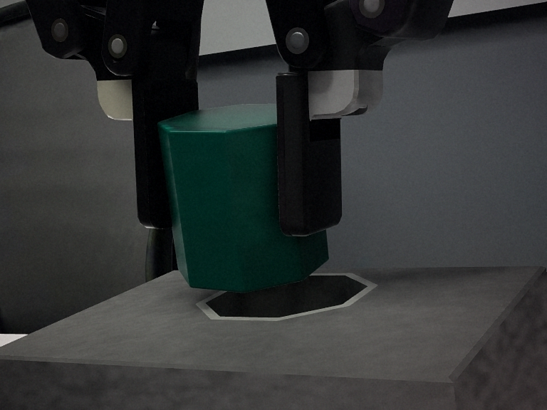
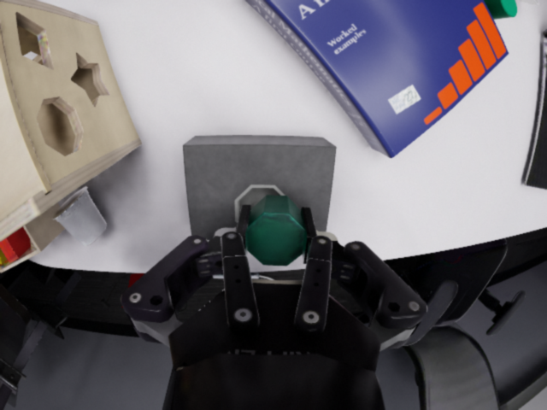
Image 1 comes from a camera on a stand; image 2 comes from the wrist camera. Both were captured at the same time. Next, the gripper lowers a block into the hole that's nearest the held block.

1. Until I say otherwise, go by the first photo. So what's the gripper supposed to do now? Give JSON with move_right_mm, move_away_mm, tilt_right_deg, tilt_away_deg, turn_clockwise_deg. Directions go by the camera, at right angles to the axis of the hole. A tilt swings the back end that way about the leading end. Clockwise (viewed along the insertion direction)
{"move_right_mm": 7.4, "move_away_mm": -7.3, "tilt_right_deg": -1, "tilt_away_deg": 7, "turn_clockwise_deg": 0}
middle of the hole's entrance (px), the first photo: (286, 294)
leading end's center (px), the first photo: (253, 265)
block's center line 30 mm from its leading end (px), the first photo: (240, 153)
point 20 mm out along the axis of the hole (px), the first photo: (276, 217)
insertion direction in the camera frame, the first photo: [0.13, 0.98, 0.14]
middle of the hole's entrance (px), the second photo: (262, 211)
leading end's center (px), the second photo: (275, 218)
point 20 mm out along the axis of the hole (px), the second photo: (263, 223)
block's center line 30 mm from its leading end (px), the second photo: (275, 235)
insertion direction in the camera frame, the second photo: [-0.07, -0.41, 0.91]
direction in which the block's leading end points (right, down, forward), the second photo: [0.01, -0.32, 0.95]
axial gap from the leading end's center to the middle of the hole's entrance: 7.2 mm
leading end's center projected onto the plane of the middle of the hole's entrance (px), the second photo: (275, 214)
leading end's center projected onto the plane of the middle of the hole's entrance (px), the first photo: (256, 291)
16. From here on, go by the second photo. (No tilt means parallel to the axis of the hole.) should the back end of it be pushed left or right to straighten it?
right
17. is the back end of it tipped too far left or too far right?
left
